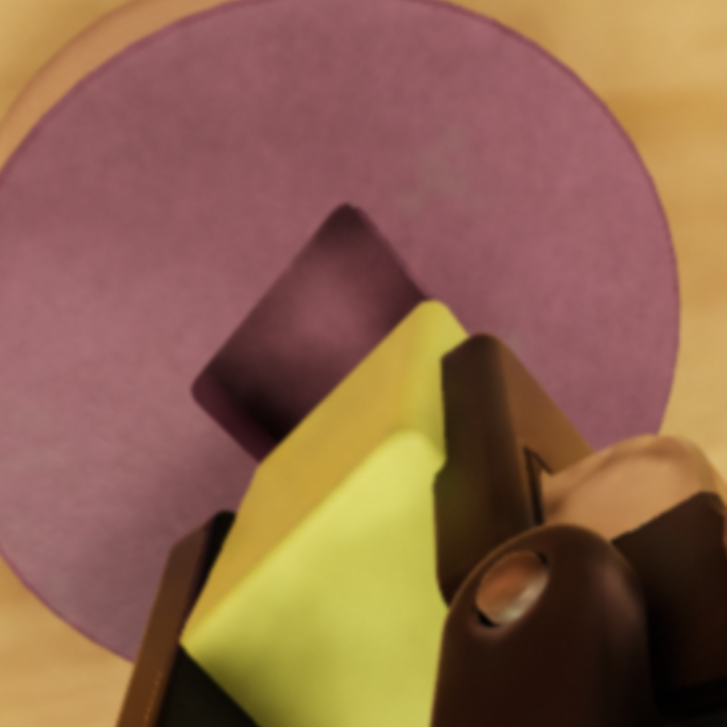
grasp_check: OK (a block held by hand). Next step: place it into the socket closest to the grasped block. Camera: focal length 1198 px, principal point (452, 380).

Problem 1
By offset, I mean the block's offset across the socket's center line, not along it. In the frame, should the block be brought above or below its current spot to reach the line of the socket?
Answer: Above

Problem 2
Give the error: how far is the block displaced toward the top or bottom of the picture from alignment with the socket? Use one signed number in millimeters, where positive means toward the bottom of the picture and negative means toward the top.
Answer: +3.6 mm

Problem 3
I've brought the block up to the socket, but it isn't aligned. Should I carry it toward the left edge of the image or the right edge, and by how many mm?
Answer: The left edge, 2.9 mm

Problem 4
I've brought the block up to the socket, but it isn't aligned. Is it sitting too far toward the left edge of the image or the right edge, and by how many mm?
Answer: The right edge, 2.9 mm

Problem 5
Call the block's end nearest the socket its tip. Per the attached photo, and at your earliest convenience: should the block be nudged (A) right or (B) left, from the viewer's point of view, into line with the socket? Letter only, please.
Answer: B

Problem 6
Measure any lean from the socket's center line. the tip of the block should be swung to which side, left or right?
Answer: left

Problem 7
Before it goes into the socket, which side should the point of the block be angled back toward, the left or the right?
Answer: It should be angled back toward the left.

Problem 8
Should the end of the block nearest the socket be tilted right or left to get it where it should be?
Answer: left
